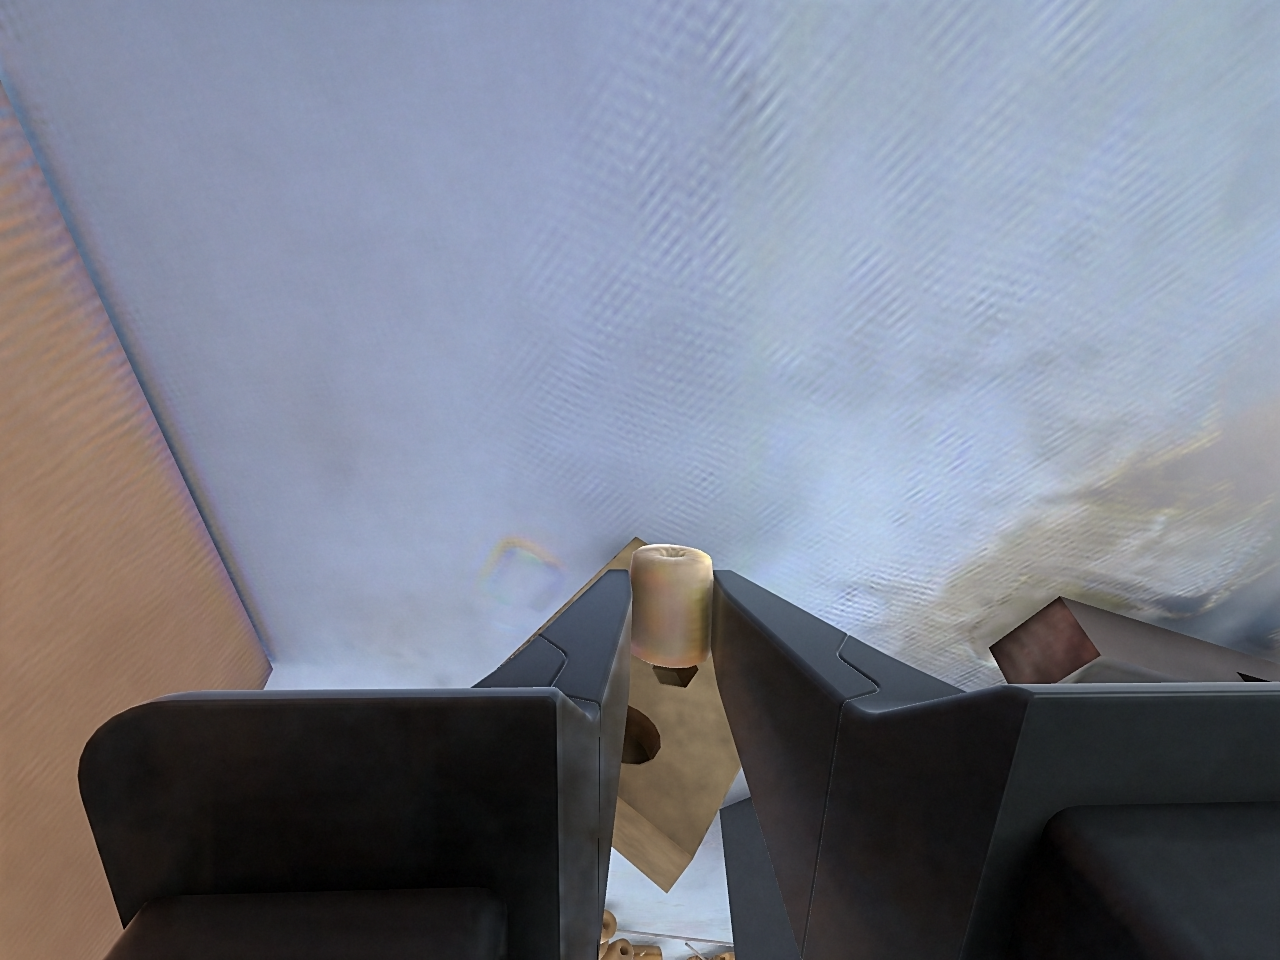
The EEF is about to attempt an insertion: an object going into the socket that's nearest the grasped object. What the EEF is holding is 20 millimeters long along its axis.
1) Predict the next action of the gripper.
Swing the object's rear end 16° right and 22° toward the camera, pivoting on its leading end. Move the object 2 mm left and 1 mm toward the camera. Then guide it straight in.

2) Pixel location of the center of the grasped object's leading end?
(667, 650)

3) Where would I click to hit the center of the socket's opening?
(623, 732)

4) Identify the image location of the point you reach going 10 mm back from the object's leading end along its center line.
(669, 602)

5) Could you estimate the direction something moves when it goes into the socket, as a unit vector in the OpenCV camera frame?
[-0.19, 0.75, 0.64]

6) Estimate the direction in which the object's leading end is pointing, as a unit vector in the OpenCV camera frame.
[-0.03, 0.97, 0.26]

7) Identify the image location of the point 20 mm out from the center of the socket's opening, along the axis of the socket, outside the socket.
(640, 685)

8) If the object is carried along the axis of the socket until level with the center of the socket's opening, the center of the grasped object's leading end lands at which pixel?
(634, 732)

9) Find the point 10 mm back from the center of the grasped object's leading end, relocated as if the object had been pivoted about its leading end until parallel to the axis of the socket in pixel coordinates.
(679, 618)
